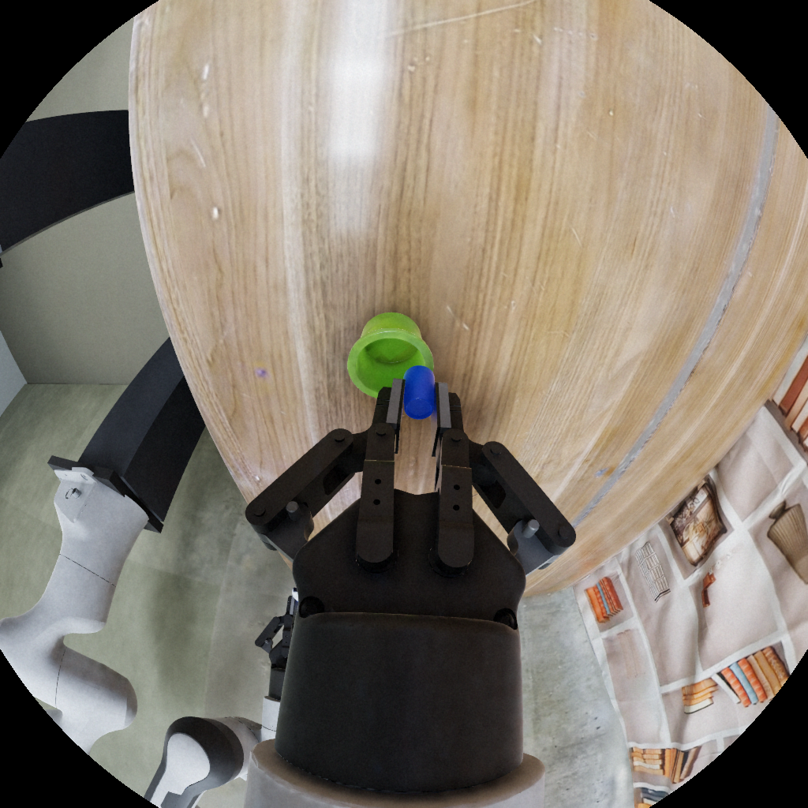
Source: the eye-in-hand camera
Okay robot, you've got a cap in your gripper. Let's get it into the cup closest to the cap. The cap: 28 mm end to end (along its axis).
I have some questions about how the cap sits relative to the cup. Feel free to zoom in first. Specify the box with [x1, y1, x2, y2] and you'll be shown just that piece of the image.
[320, 280, 560, 520]
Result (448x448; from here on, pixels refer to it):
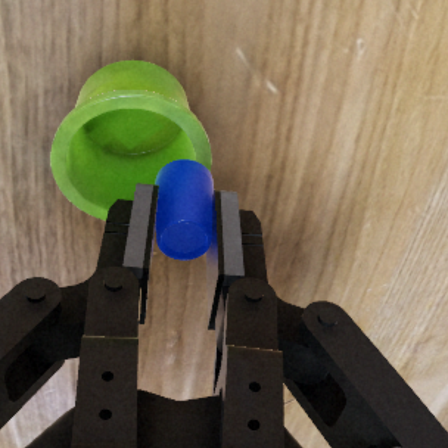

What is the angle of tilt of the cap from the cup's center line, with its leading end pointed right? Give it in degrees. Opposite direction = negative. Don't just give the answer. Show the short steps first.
Leading end at [184, 182]
20 mm back along its center line: [184, 223]
If it were straight, that would be at [187, 224]
The difference has a component of 3.8 px left
At about 3.39 px/mm, that's 3.8 / 3.39 = 1.1 mm
Its tail end leans asin(1.1 / 20) = 3° that way, so its leading end points right
Answer: +3

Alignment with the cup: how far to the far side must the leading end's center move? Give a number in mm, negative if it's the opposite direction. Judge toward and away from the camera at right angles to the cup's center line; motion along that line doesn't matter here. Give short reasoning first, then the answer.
Leading end at [184, 182], cup at [130, 165]
Gap along the axis ≈ 3.4 mm
Pushed straight in, it lands at [183, 176]
Its miss has a component of 12.6 px to the far side
Scale that way ≈ 2.48 px/mm
Offset = 12.6 / 2.48 = 5.1 mm
Answer: -5.1

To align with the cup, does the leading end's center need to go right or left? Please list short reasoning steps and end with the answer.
Leading end at [184, 182], cup at [130, 165]
Gap along the axis ≈ 3.4 mm
Pushed straight in, it lands at [183, 176]
Its miss has a component of 52.4 px right
Scale that way ≈ 3.11 px/mm
Offset = 52.4 / 3.11 = 16.8 mm
Answer: left
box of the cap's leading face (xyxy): [155, 158, 213, 204]
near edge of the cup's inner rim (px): [127, 109]
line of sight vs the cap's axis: 37°
